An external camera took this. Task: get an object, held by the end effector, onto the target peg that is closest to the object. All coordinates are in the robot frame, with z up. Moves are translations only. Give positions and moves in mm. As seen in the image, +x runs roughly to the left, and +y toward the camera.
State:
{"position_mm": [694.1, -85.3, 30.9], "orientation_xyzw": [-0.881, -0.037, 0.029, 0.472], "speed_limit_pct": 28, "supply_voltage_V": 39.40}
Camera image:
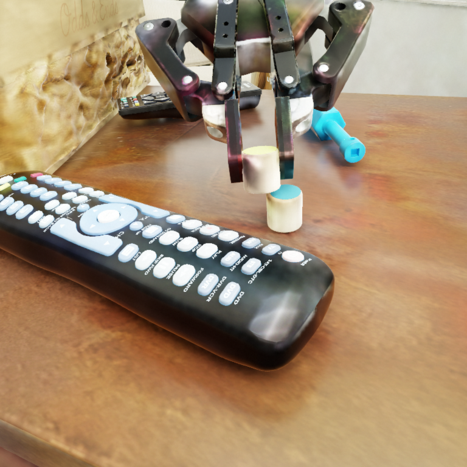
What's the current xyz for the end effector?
[694.1, -85.3, 30.9]
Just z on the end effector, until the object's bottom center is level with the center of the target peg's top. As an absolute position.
[694.1, -85.3, 28.4]
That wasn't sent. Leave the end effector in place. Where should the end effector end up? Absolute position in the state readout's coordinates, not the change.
[694.1, -85.3, 30.9]
